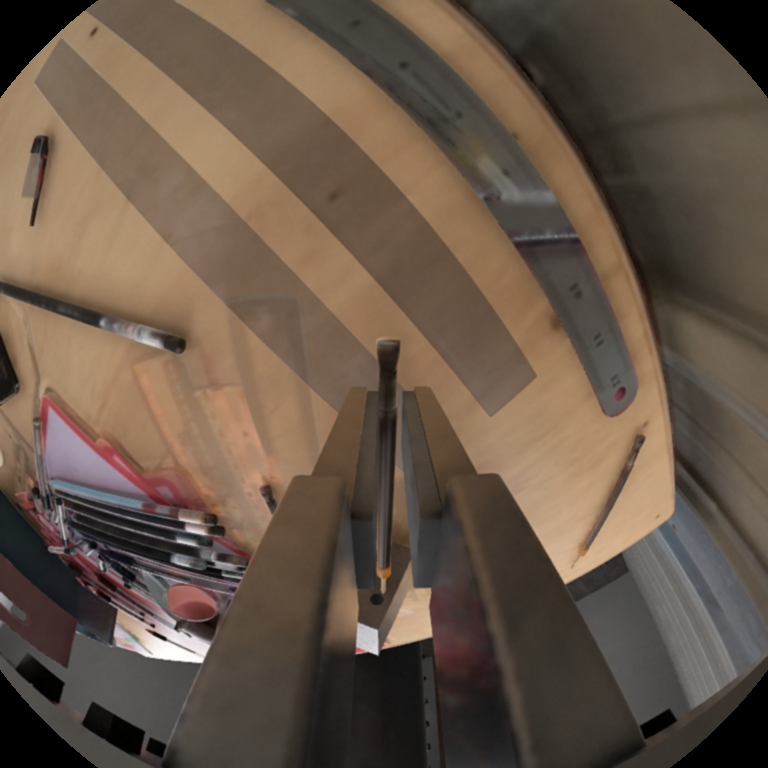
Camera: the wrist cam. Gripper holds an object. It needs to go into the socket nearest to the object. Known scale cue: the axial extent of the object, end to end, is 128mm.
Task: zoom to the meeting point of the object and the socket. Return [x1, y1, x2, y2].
[340, 540, 440, 640]
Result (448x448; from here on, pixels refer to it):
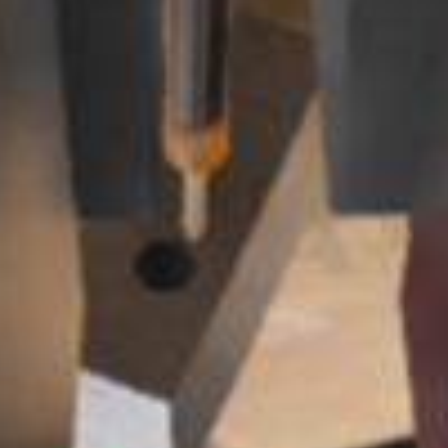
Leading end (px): (193, 237)
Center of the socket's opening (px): (165, 266)
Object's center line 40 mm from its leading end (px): (198, 48)
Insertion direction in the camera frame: [-0.01, 0.89, 0.46]
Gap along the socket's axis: 1.7 mm
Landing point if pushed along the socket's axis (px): (193, 243)
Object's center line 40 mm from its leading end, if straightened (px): (198, 48)
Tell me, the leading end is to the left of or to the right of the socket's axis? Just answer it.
Right
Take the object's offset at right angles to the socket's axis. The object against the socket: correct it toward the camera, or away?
toward the camera
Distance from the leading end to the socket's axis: 4.3 mm
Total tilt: 0°
